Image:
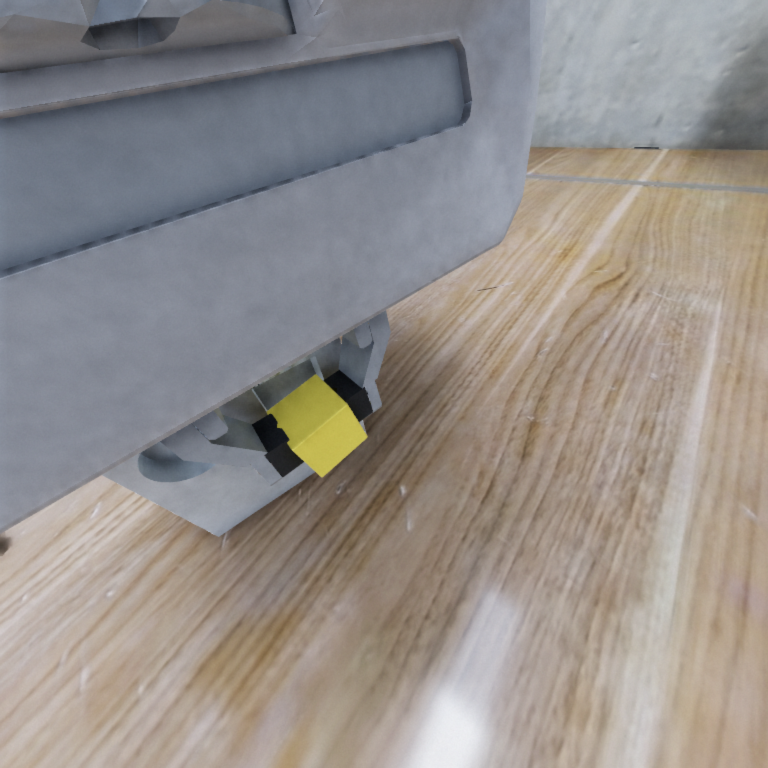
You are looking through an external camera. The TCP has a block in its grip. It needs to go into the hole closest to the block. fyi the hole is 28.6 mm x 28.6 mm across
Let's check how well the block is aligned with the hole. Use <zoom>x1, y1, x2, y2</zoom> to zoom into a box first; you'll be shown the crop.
<zoom>210, 340, 360, 490</zoom>
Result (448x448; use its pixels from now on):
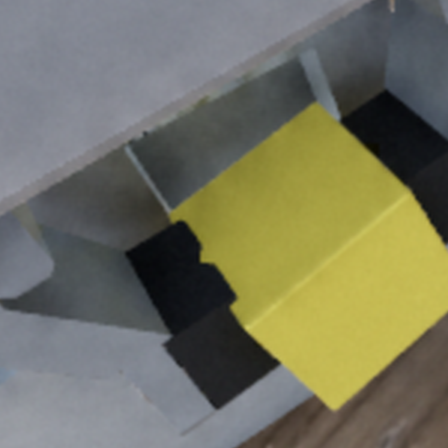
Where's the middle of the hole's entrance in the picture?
(256, 161)
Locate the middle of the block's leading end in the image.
(284, 205)
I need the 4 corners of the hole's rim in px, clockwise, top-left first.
(122, 146), (314, 47), (362, 173), (203, 266)
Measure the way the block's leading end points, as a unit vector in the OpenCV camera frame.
[-0.62, -0.47, 0.63]
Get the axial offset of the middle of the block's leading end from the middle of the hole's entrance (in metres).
0.0089 m
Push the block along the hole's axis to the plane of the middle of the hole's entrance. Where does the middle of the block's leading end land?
(259, 169)
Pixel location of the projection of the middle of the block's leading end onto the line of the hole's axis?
(281, 197)
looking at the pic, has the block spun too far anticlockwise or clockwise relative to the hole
anticlockwise
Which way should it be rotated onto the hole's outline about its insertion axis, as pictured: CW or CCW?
CW
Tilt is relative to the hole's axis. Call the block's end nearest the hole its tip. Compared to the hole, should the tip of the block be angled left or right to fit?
Right.
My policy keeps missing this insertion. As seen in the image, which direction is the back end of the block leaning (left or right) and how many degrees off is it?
Right, 4 degrees
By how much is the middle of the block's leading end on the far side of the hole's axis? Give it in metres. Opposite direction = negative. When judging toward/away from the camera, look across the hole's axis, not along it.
+0.0018
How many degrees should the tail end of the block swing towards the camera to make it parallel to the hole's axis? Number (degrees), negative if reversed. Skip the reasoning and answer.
-4
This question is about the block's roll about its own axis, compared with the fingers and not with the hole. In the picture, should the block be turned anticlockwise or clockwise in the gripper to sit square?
clockwise
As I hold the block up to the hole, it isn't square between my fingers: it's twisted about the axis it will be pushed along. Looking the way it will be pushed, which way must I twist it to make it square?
Clockwise
